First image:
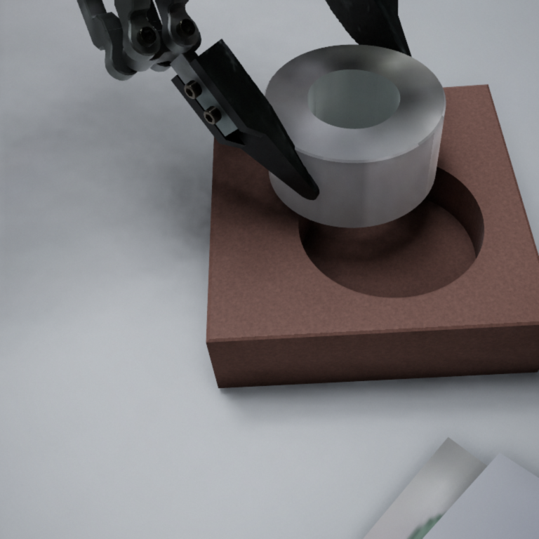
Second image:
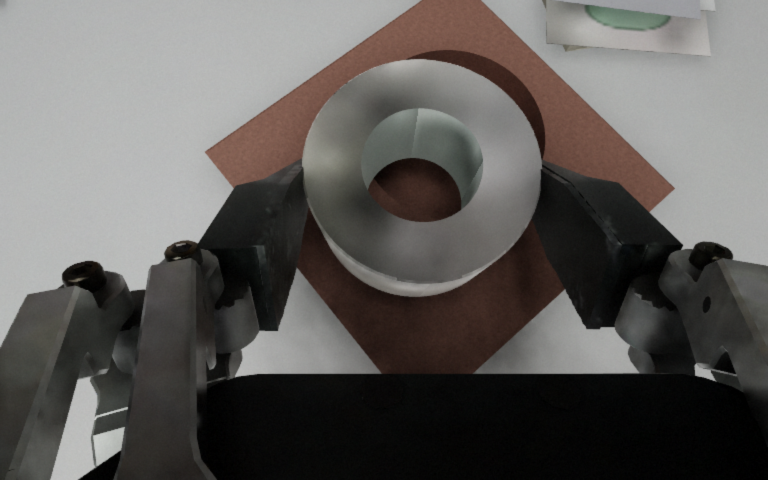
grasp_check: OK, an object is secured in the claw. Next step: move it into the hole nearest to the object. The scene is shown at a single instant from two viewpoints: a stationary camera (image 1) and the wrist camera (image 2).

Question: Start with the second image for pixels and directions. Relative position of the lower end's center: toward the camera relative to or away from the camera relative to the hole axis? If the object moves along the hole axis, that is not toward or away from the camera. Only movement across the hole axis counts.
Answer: toward
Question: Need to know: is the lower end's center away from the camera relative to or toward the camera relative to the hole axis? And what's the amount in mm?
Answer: toward, 30 mm
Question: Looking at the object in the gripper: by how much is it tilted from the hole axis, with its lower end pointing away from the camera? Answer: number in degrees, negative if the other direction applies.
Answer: +1
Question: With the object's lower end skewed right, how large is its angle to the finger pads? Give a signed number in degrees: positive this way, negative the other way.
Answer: 0
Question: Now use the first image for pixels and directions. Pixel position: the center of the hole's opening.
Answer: (390, 222)
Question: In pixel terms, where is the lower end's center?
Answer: (351, 166)
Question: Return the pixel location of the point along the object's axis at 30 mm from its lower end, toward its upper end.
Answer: (353, 103)
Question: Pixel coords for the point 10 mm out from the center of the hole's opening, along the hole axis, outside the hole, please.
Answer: (391, 203)
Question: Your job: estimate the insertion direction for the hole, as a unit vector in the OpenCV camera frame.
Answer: [0.07, 0.60, 0.80]
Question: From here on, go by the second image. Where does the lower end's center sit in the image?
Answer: (413, 202)
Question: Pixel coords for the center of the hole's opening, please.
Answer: (452, 131)
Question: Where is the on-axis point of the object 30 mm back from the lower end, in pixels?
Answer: (421, 167)
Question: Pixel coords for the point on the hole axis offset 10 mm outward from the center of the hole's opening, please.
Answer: (457, 116)
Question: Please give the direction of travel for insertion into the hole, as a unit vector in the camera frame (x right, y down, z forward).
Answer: [-0.02, 0.24, 0.97]
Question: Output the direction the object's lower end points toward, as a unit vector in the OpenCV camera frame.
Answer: [0.00, 0.23, 0.97]
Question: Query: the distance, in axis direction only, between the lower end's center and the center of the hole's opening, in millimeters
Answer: 1 mm
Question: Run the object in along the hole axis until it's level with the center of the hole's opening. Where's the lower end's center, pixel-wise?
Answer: (413, 203)
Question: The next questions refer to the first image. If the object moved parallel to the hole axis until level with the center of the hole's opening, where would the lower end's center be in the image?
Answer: (351, 167)
